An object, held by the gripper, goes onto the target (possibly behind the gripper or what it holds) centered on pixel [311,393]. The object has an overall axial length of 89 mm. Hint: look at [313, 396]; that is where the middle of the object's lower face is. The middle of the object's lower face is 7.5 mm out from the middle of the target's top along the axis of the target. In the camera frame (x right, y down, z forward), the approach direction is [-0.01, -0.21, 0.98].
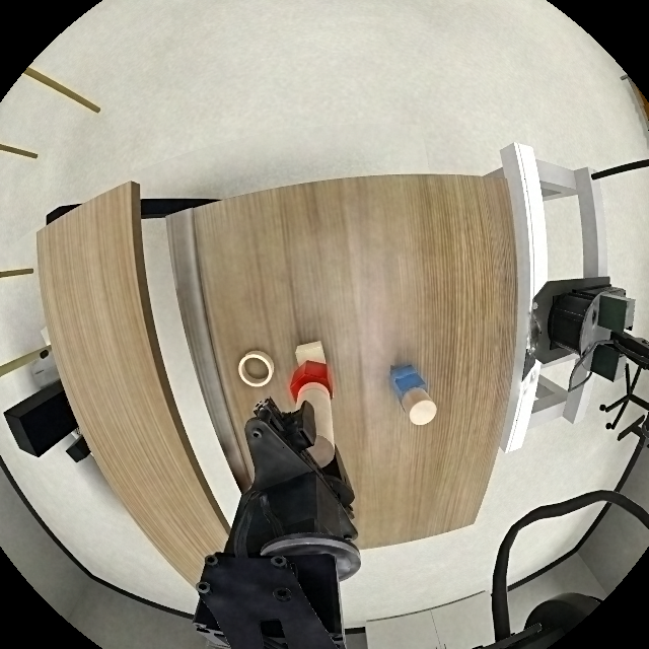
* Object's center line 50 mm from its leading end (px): [312, 422]
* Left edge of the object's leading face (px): [298, 395]
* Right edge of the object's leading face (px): [329, 397]
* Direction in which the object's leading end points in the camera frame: [-0.01, -0.15, 0.99]
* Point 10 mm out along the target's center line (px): [311, 398]
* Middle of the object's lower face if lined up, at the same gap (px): [311, 396]
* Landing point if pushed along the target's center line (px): [314, 393]
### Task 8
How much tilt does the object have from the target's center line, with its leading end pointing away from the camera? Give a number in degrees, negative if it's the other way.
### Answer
+3.7
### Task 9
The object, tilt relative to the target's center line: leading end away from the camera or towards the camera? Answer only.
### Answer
Away
